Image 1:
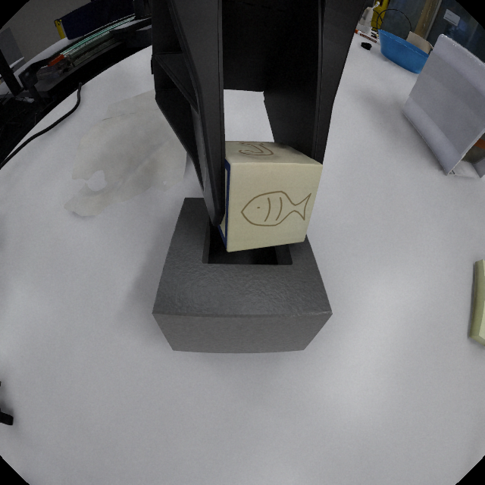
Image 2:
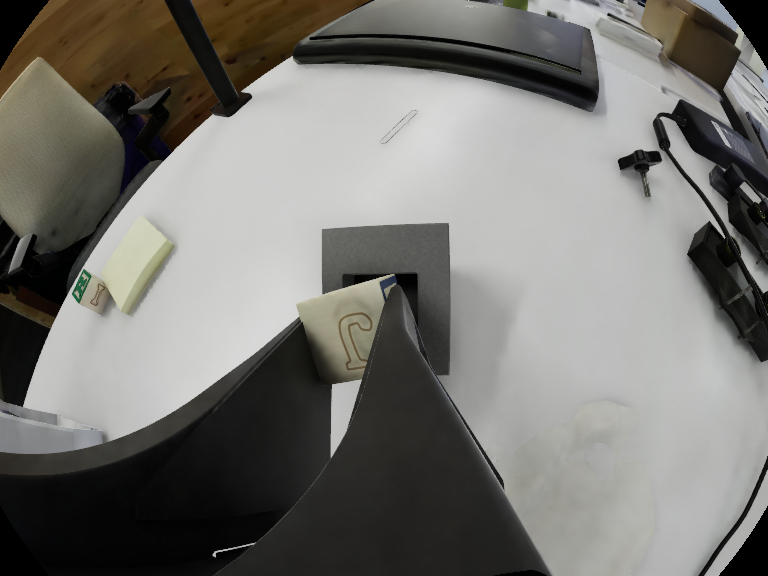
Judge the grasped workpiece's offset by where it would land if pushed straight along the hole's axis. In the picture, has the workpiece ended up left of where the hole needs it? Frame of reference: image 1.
No

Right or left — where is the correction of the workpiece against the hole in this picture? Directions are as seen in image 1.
Left

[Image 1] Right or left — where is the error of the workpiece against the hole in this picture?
Right

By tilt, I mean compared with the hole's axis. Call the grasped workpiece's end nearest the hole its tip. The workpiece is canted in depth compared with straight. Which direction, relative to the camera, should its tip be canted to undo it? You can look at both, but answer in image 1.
Away from the camera

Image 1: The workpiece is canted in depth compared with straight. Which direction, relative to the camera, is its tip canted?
Toward the camera

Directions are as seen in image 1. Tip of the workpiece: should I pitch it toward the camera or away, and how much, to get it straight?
Away, 5°

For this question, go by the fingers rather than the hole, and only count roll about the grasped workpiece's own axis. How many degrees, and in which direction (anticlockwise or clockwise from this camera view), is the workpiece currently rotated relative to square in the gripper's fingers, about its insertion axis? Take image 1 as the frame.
2°, anticlockwise

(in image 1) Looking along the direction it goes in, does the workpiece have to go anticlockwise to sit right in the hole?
No

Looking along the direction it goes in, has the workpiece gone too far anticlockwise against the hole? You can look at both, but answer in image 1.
Yes

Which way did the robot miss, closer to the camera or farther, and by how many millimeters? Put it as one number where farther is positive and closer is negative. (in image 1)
+3 mm

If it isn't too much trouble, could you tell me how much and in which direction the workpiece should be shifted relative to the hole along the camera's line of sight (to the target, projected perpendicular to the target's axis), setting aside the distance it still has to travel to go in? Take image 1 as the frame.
3 mm toward the camera
